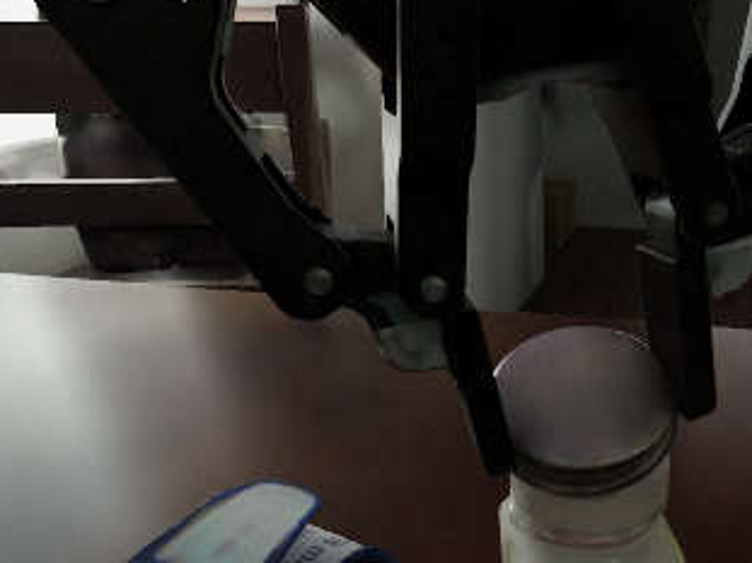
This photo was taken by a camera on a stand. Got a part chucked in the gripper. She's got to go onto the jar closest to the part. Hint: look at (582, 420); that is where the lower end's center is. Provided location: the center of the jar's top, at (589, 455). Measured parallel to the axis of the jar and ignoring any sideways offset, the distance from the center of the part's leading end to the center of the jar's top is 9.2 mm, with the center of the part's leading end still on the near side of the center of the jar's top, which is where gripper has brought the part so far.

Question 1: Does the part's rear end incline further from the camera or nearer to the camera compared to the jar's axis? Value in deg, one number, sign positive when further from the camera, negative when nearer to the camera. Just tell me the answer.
-21
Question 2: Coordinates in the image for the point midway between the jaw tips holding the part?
(594, 437)
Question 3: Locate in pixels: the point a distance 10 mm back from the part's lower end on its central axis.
(581, 392)
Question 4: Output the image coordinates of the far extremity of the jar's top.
(589, 416)
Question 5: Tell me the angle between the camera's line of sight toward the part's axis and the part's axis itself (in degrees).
40°
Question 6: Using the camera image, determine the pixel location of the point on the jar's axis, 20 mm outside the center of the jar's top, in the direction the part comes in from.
(590, 380)
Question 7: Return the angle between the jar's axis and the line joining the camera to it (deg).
58°
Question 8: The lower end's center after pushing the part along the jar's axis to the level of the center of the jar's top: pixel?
(581, 453)
